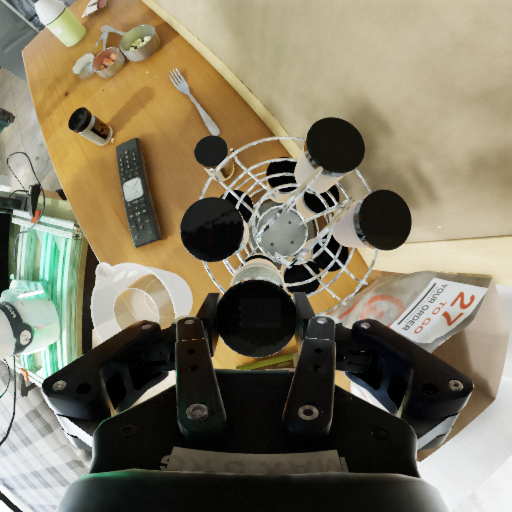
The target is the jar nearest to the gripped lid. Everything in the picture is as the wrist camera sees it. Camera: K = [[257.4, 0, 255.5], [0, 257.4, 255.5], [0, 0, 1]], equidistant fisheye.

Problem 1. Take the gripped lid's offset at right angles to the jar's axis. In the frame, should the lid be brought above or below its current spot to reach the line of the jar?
Above

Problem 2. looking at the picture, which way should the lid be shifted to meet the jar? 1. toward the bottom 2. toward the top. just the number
2
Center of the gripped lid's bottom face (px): (256, 314)
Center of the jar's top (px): (257, 291)
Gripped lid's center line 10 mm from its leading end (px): (256, 319)
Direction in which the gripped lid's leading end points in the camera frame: [0.04, -0.04, 1.00]

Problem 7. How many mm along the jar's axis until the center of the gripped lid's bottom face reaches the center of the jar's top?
Hard to tell when looking along the axis: probably 34 to 54 mm. A look from the side would help.
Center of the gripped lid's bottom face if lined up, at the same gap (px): (255, 304)
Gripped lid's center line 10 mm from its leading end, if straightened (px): (256, 319)
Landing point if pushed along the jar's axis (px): (258, 299)
